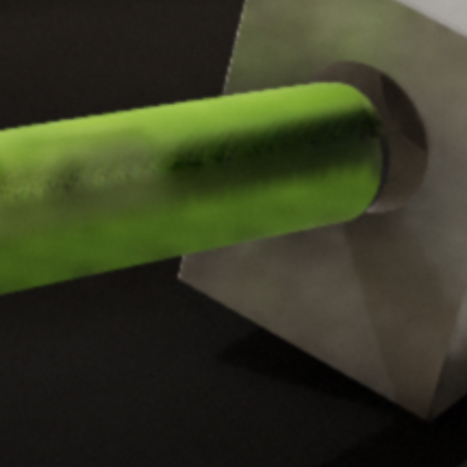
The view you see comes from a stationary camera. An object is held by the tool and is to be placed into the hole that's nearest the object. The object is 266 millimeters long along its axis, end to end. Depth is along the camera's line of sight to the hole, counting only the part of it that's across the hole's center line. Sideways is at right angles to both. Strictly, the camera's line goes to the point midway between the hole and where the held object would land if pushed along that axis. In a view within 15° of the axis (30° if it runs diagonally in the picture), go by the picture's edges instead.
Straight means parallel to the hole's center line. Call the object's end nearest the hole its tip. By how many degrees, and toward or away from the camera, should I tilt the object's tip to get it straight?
4 degrees, away from the camera.
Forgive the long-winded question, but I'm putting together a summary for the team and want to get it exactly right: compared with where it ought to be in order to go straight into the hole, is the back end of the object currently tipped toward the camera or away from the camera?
Away
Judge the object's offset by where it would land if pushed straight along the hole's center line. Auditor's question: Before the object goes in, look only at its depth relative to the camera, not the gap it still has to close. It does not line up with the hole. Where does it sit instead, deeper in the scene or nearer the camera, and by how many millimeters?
Deeper in the scene, 1.5 mm
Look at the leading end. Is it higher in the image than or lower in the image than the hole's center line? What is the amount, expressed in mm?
lower, 0.3 mm
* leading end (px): [344, 149]
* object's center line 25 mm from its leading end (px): [212, 173]
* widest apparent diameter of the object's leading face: 135 px
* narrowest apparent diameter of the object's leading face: 98 px
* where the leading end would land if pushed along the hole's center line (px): [354, 143]
